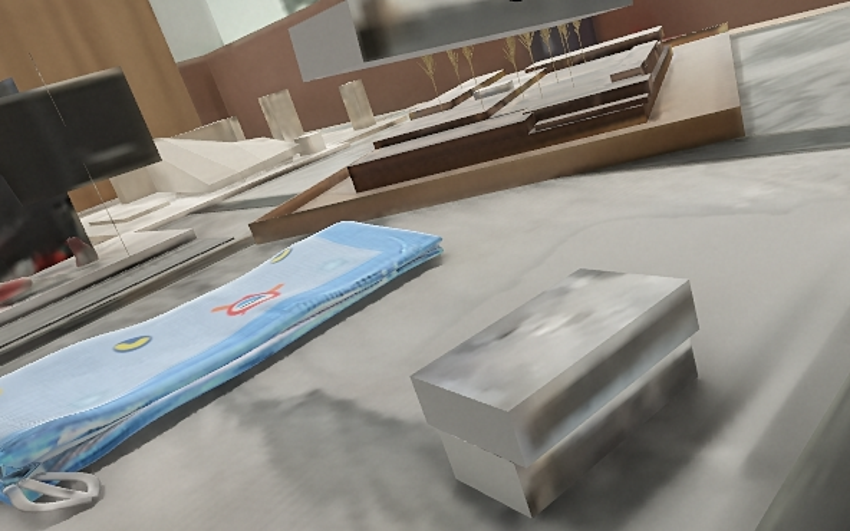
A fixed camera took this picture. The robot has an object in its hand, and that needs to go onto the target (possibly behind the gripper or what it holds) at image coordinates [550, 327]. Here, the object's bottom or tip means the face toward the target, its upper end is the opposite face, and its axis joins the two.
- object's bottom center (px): [476, 41]
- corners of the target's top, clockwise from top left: [407, 376], [579, 267], [690, 278], [507, 412]
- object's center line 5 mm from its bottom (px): [472, 19]
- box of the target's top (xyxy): [407, 267, 690, 412]
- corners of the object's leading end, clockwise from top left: [303, 82], [363, 62], [633, 4], [553, 26]
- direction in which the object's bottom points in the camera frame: [0.23, 0.93, 0.29]
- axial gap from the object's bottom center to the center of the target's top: 84.6 mm
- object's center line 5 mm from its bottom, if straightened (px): [470, 19]
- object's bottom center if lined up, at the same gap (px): [468, 42]
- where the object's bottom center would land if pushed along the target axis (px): [564, 349]

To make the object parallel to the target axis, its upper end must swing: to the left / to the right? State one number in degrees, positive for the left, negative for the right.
4

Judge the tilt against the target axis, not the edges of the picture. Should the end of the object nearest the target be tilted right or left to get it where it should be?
right

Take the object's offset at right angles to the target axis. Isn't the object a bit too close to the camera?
Yes

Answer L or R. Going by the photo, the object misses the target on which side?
R

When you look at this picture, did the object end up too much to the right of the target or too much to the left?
right

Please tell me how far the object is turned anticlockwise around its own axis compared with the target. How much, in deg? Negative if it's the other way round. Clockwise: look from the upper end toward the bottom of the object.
-1
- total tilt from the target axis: 5°
